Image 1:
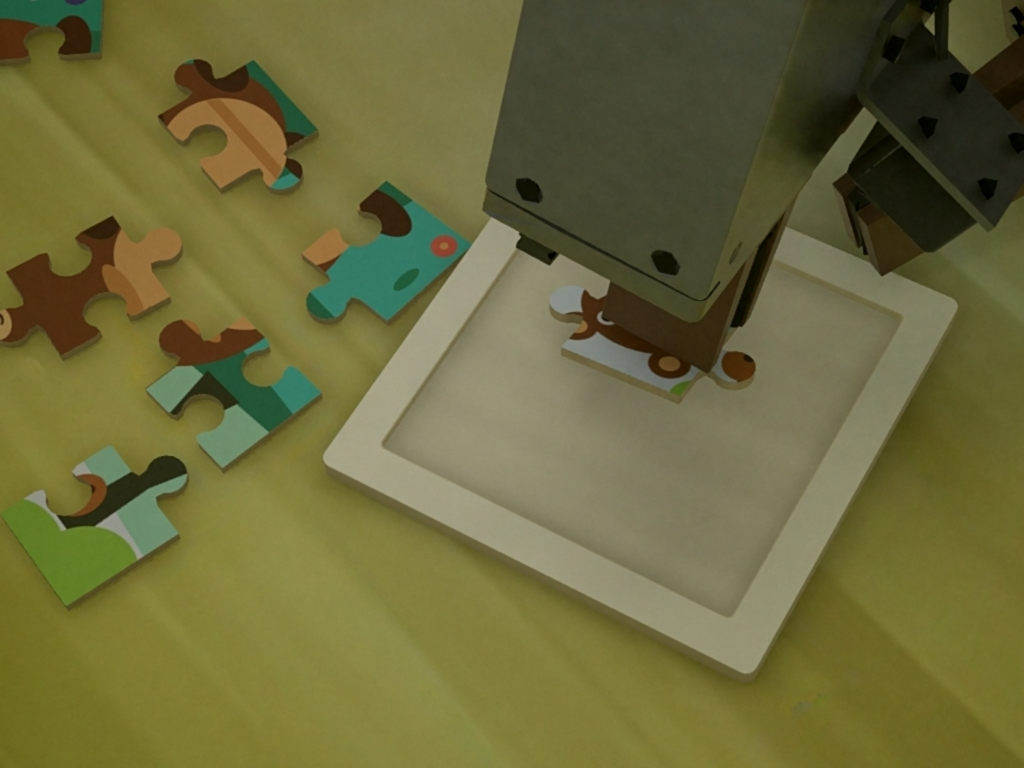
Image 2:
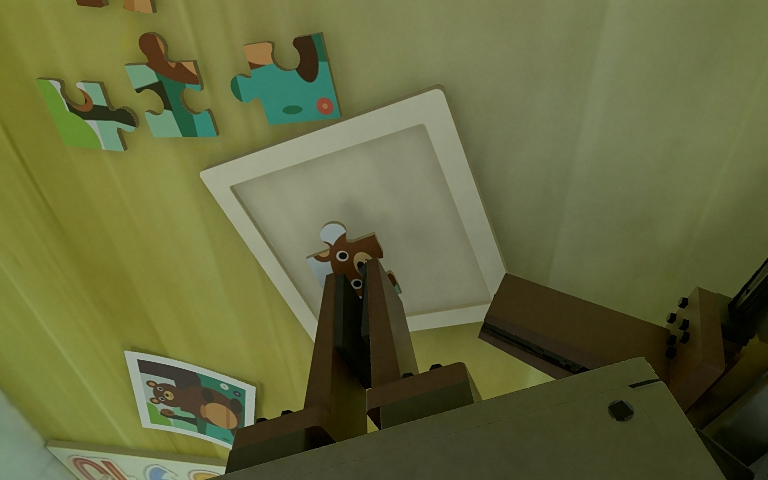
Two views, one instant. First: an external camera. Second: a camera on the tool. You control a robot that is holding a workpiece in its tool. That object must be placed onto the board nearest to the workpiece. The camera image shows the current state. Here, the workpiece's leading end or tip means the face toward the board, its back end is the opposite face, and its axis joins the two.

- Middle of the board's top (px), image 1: [645, 385]
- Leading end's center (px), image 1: [650, 341]
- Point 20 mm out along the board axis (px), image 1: [646, 338]
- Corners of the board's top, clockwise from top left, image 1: [570, 175], [904, 321], [730, 625], [379, 451]
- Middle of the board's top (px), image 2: [365, 243]
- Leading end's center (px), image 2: [355, 273]
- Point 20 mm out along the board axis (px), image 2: [353, 272]
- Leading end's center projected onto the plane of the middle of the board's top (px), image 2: [366, 244]
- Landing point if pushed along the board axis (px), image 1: [648, 387]
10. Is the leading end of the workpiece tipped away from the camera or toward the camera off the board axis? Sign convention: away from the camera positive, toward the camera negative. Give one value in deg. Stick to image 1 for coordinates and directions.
-14
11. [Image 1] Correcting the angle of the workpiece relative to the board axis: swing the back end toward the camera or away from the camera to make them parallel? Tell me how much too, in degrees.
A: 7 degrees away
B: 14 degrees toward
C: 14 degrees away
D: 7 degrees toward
B
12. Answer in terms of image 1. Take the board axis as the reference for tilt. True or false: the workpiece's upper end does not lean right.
false
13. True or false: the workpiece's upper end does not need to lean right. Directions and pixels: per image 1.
true
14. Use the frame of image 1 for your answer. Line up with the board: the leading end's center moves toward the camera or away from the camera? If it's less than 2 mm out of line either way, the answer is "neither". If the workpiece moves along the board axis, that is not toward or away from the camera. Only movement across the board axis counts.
neither
